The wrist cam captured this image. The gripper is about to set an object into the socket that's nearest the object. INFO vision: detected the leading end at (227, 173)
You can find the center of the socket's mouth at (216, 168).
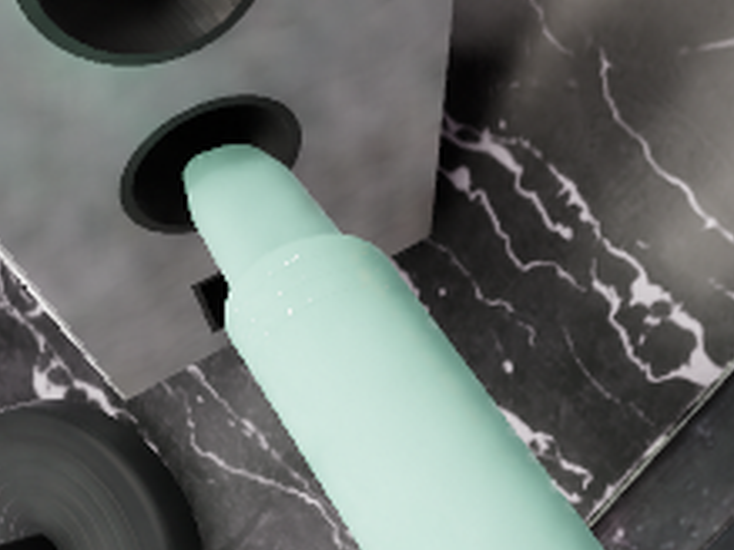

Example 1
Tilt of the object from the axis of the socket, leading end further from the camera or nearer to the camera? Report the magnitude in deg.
further, 16°

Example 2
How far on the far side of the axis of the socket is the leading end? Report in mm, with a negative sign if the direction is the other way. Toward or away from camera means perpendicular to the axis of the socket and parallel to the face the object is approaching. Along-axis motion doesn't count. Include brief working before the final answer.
Leading end at (227, 173), socket at (216, 168)
Gap along the axis ≈ 6.2 mm
Pushed straight in, it lands at (206, 149)
Its miss has a component of 21.4 px nearer to the camera
Scale that way ≈ 3.16 px/mm
Offset = 21.4 / 3.16 = 6.8 mm
=> -6.8
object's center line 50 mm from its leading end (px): (349, 352)
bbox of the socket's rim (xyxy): [132, 104, 291, 225]
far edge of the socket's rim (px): (247, 204)
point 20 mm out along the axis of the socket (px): (279, 243)
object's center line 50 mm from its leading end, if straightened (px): (389, 366)
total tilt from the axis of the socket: 16°
